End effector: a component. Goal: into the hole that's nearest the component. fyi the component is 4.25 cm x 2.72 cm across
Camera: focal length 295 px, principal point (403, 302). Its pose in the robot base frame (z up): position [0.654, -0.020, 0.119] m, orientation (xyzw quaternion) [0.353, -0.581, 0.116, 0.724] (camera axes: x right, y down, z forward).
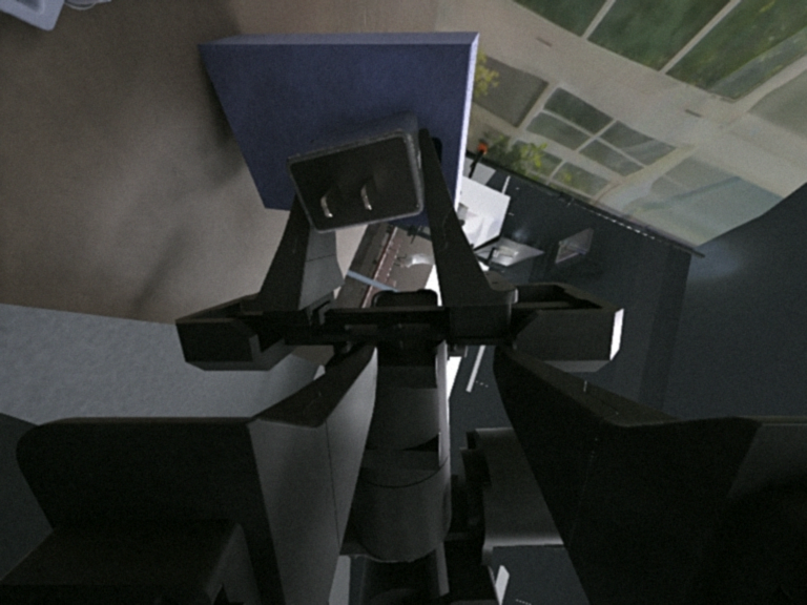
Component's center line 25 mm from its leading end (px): (368, 167)
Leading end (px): (376, 153)
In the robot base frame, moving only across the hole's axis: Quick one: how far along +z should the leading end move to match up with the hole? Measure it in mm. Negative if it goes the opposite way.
+10
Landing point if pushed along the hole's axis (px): (381, 146)
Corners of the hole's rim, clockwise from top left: (353, 132), (442, 137), (439, 195), (361, 188)
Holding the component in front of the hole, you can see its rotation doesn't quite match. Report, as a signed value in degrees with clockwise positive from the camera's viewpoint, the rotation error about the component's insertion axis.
-13 degrees
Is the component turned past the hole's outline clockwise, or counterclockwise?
counterclockwise
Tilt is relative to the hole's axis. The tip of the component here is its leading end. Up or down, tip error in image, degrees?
Down 10°
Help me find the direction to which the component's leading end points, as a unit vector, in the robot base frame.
[-0.21, -0.97, -0.11]
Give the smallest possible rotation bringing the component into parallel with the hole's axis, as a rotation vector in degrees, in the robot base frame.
[-7, 0, 12]
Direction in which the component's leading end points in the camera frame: [0.07, -0.62, 0.78]
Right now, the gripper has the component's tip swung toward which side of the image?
Left
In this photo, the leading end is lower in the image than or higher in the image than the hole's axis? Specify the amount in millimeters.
8 mm higher
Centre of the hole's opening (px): (398, 165)
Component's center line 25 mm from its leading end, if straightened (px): (358, 176)
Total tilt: 14°
